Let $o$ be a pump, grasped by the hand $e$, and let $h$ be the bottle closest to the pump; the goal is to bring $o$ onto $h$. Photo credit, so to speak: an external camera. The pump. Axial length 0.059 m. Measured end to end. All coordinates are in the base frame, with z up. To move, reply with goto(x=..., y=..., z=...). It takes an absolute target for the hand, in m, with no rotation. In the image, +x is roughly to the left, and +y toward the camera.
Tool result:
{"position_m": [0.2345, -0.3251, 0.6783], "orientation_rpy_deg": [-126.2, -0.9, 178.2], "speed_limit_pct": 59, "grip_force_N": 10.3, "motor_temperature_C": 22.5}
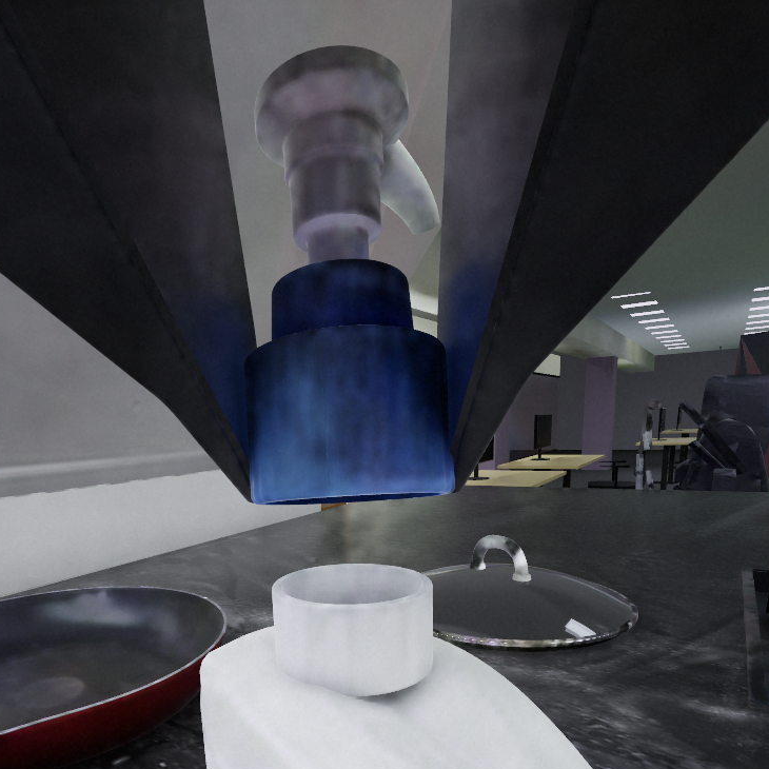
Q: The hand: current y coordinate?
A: -0.3251 m
